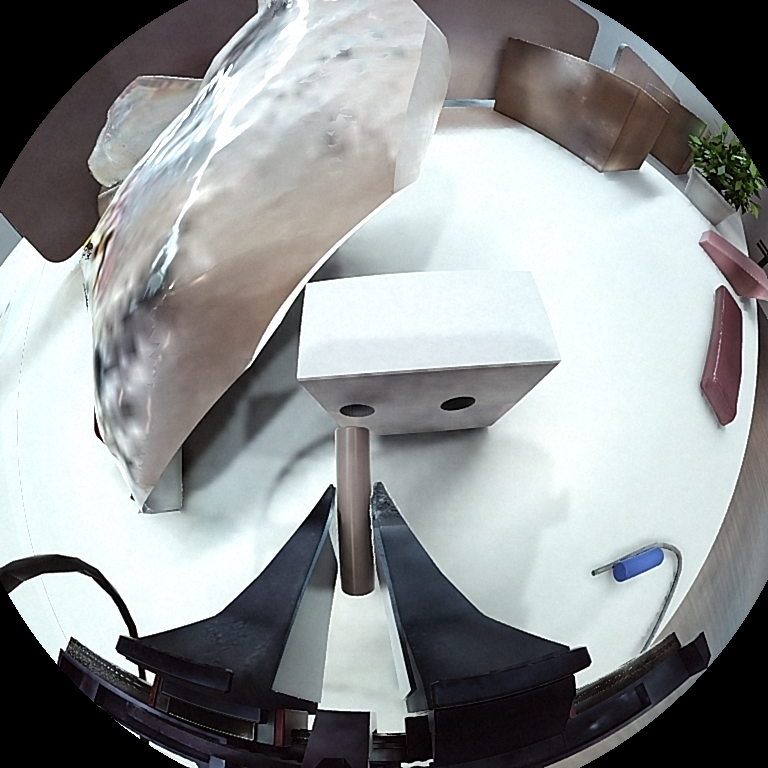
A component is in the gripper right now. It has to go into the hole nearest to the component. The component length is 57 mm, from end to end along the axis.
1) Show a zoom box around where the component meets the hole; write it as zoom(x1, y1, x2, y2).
zoom(230, 310, 500, 580)
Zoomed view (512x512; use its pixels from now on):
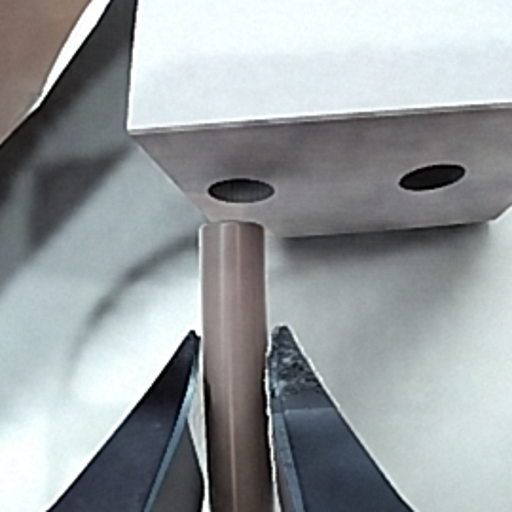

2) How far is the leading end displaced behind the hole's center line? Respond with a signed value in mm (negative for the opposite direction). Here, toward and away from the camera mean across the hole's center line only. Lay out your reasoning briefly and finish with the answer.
Leading end at (232, 226), hole at (241, 191)
Gap along the axis ≈ 9.7 mm
Pushed straight in, it lands at (231, 176)
Its miss has a component of 15.5 px toward the viewer
Scale that way ≈ 1.46 px/mm
Offset = 15.5 / 1.46 = 10.6 mm
Final answer: -10.6

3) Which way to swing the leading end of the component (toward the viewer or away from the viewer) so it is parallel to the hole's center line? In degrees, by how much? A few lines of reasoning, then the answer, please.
Leading end at (232, 226)
50 mm back along its center line: (242, 491)
If it were straight, that would be at (242, 497)
The difference has a component of 5.0 px away from the viewer
At about 1.33 px/mm, that's 5.0 / 1.33 = 3.8 mm
Its back end leans asin(3.8 / 50) = 4° that way, so its leading end points toward the viewer
Final answer: 4 degrees away
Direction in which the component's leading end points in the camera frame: [-0.04, -0.96, 0.29]
